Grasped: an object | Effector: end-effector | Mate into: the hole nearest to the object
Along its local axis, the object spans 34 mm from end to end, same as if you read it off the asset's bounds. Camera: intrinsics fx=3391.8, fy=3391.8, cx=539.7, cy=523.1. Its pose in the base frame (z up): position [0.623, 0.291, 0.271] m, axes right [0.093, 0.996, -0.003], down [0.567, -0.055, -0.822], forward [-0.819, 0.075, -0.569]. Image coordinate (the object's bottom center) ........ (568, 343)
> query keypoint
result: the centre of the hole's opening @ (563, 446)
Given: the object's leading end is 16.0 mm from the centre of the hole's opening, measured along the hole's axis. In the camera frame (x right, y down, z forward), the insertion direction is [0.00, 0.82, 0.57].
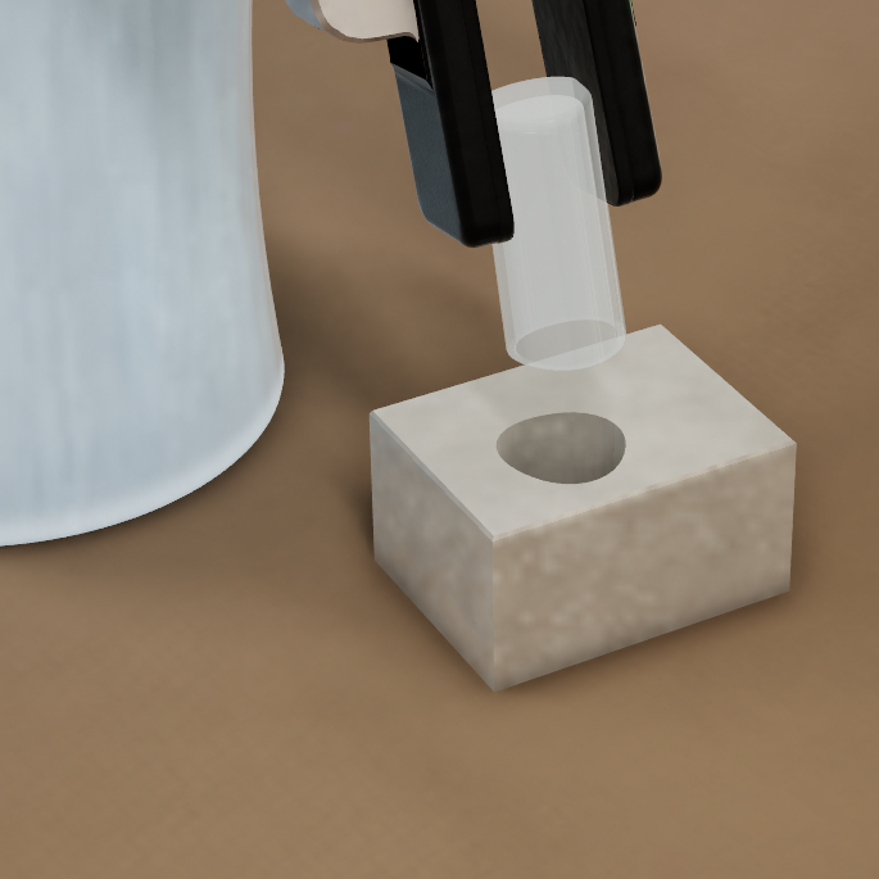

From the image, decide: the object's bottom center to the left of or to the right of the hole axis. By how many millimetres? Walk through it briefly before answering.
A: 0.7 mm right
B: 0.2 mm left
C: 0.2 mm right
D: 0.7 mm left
Bottom at (568, 343), hole at (563, 446)
Gap along the axis ≈ 16.0 mm
Pushed straight in, it lands at (568, 447)
Its miss has a component of 5.1 px right
Scale that way ≈ 7.6 px/mm
Offset = 5.1 / 7.6 = 0.7 mm
Answer: A
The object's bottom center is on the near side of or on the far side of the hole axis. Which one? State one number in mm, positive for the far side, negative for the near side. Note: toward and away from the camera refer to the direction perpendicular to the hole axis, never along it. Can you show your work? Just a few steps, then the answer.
Bottom at (568, 343), hole at (563, 446)
Gap along the axis ≈ 16.0 mm
Pushed straight in, it lands at (568, 447)
Its miss has a component of 0.6 px to the near side
Scale that way ≈ 4.18 px/mm
Offset = 0.6 / 4.18 = 0.1 mm
Answer: -0.1
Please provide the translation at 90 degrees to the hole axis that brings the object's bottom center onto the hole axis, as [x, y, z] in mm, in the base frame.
[-0.2, -0.7, 0.0]
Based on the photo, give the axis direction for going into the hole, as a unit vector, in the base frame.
[0.00, 0.00, -1.00]
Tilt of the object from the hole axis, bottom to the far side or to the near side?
Near side
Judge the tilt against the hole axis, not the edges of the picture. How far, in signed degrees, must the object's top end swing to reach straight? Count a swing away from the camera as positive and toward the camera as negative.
-6°
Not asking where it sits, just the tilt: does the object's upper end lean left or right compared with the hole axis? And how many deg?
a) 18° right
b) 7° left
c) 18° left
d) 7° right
b
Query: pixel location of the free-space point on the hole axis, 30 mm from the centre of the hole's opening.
(563, 249)
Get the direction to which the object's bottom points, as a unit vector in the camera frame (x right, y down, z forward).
[0.13, 0.87, 0.48]
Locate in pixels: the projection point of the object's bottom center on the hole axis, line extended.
(563, 343)
